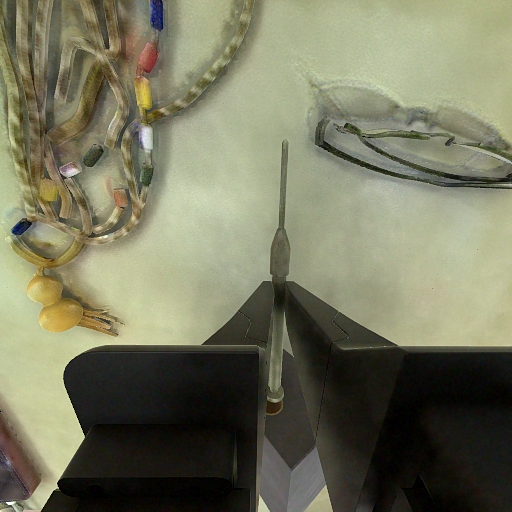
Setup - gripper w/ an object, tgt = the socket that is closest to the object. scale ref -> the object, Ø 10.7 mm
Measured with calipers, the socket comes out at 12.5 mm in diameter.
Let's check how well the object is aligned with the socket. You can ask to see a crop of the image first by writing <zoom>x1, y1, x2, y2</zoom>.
<zoom>210, 310, 330, 430</zoom>
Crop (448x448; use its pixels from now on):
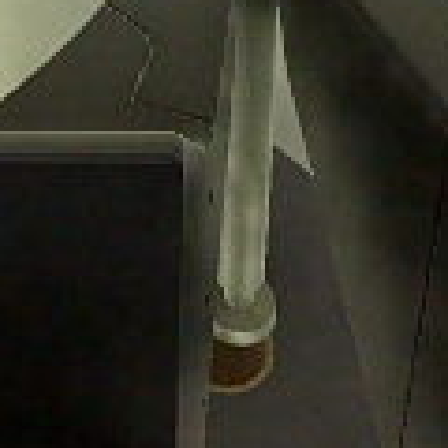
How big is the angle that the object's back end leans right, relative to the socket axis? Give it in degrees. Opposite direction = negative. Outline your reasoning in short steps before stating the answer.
Leading end at (237, 320)
50 mm back along its center line: (251, 13)
If it were straight, that would be at (256, 13)
The difference has a component of 4.9 px left
At about 8.2 px/mm, that's 4.9 / 8.2 = 0.6 mm
Its back end leans asin(0.6 / 50) = 1° that way, so its leading end points right
=> -1
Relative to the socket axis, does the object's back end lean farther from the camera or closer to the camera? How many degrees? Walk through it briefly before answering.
If it were straight, the object would be seen about 41° from end-on
It's seen about 41° from end-on
Its back end leans 41 - 41 = 0°
=> 0 degrees
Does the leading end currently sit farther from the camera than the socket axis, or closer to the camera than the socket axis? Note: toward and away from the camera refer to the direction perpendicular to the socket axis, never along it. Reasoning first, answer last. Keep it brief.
Leading end at (237, 320), socket at (225, 346)
Gap along the axis ≈ 8.1 mm
Pushed straight in, it lands at (235, 363)
Its miss has a component of 15.4 px closer to the camera
Scale that way ≈ 6.29 px/mm
Offset = 15.4 / 6.29 = 2.4 mm
=> closer
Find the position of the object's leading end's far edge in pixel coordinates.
(239, 290)
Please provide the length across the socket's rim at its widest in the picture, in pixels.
87 px
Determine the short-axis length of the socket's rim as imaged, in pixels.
77 px
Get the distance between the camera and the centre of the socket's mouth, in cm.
15.2 cm
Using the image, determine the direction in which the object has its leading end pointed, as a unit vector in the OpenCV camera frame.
[-0.01, 0.95, 0.32]
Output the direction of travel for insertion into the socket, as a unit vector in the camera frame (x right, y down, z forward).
[-0.02, 0.95, 0.32]
